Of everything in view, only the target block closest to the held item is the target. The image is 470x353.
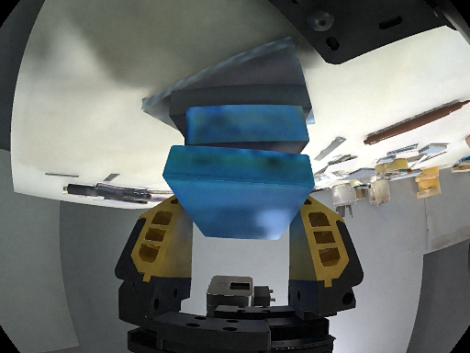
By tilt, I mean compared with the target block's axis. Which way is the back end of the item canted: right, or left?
It's canted left.
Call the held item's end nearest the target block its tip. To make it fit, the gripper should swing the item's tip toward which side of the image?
Left
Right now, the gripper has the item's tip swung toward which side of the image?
Right
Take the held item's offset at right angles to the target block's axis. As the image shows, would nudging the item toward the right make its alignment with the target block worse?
No
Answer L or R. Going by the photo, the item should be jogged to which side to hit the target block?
R
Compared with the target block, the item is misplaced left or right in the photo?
Left
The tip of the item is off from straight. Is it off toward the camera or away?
away
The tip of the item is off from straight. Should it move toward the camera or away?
toward
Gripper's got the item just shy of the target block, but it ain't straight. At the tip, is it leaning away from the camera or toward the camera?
Away
